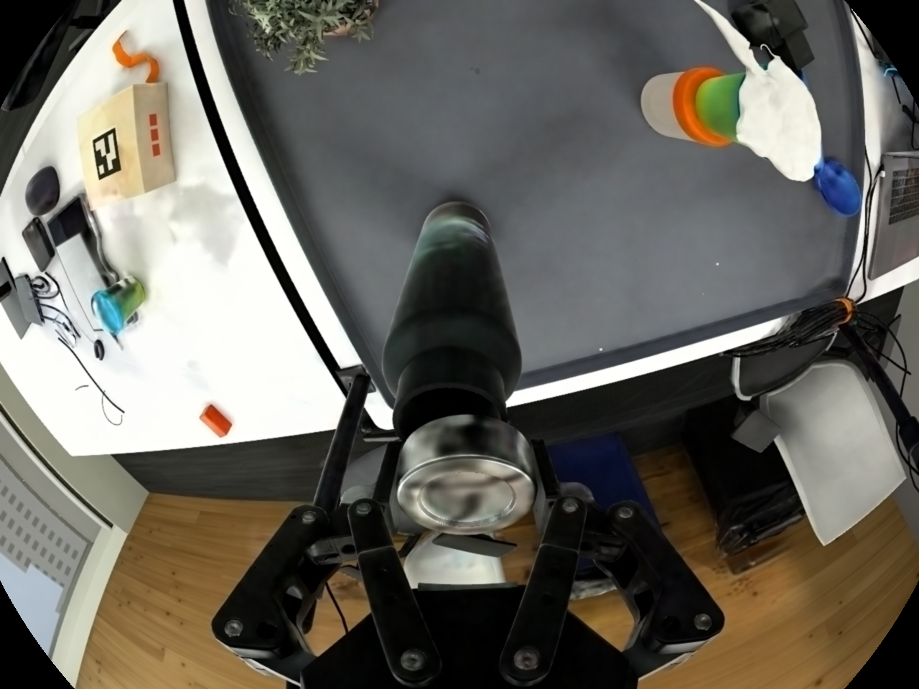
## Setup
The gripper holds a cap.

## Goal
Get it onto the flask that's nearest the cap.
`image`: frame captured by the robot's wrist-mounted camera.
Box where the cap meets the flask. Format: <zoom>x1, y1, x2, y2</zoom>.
<zoom>340, 320, 590, 570</zoom>
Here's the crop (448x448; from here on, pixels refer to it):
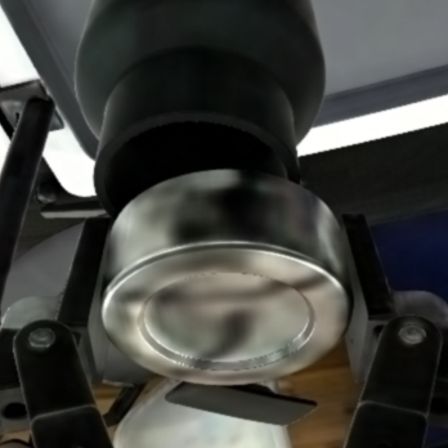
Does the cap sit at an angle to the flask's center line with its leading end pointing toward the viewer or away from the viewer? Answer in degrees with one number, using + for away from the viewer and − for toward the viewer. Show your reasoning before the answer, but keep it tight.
Leading end at (225, 253)
20 mm back along its center line: (226, 320)
If it were straight, that would be at (226, 324)
The difference has a component of 3.7 px toward the viewer
At about 2.18 px/mm, that's 3.7 / 2.18 = 1.7 mm
Its tail end leans asin(1.7 / 20) = 5° that way, so its leading end points away from the viewer
Final answer: 5
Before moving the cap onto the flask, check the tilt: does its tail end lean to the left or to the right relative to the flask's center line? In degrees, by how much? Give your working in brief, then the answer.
Leading end at (225, 253)
20 mm back along its center line: (226, 320)
If it were straight, that would be at (226, 324)
The difference has a component of 0.0 px to the left
At about 4.51 px/mm, that's 0.0 / 4.51 = 0.0 mm
Its tail end leans asin(0.0 / 20) = 0° that way
Final answer: 0°
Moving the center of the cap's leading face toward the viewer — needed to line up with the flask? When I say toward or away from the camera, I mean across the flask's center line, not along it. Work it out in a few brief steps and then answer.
Leading end at (225, 253), flask at (196, 189)
Gap along the axis ≈ 7.4 mm
Pushed straight on, it lands at (225, 230)
Its miss has a component of 40.6 px away from the viewer
Scale that way ≈ 2.62 px/mm
Offset = 40.6 / 2.62 = 15.5 mm
Final answer: yes
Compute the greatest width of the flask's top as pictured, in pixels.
208 px
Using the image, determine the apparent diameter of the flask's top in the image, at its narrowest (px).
139 px
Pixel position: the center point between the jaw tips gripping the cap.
(225, 235)
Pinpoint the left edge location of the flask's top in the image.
(92, 187)
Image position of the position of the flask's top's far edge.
(197, 251)
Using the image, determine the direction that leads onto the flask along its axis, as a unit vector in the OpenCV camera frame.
[0.00, -0.58, 0.82]
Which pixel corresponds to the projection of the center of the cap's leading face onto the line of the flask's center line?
(195, 213)
